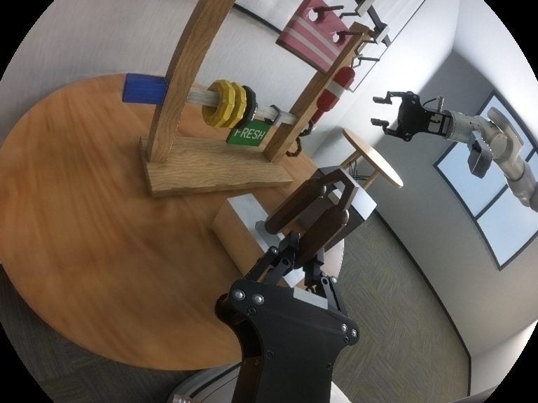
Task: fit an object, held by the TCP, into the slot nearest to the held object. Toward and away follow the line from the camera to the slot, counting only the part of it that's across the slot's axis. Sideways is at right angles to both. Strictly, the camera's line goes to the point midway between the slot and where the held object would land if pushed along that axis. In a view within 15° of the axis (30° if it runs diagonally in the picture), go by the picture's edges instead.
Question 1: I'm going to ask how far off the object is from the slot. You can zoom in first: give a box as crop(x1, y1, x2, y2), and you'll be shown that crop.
crop(200, 170, 350, 320)
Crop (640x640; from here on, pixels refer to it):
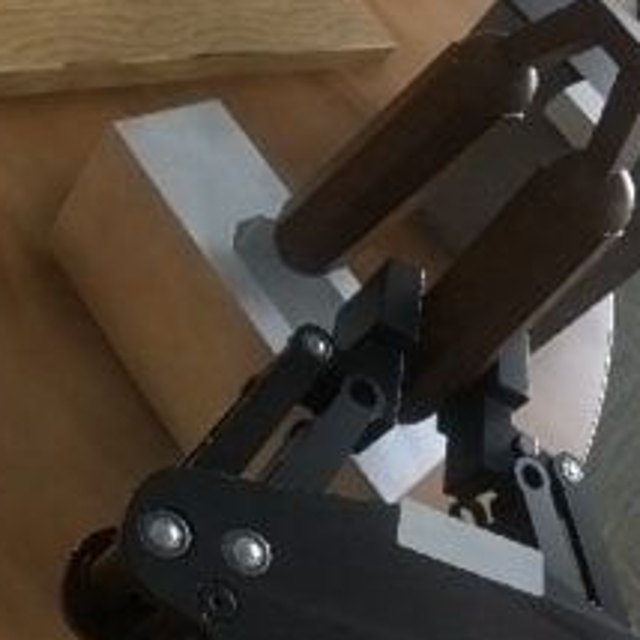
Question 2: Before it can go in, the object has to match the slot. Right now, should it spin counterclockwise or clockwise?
counterclockwise
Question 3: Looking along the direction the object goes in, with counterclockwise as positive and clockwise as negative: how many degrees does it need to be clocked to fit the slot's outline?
9°
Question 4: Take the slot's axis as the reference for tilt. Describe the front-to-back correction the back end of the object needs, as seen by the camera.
Leaning toward the camera
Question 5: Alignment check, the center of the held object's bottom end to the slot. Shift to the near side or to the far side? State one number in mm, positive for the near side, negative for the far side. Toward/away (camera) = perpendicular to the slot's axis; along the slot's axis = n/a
-4.5
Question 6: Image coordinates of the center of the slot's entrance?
(321, 317)
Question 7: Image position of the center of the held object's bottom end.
(332, 331)
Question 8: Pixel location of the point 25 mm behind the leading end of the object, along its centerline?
(413, 255)
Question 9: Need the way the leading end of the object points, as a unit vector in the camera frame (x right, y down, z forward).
[-0.55, 0.67, 0.50]
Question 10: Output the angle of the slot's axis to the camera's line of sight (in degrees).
46
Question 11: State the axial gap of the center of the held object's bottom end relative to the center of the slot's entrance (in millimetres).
3.7
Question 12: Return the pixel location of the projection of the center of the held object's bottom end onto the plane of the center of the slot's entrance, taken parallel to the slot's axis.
(322, 340)
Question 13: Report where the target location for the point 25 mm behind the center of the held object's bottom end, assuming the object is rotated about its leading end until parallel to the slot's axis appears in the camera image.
(407, 260)
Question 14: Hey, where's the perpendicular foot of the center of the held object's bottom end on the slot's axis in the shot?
(331, 307)
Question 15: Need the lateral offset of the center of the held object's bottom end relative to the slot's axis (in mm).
5.7
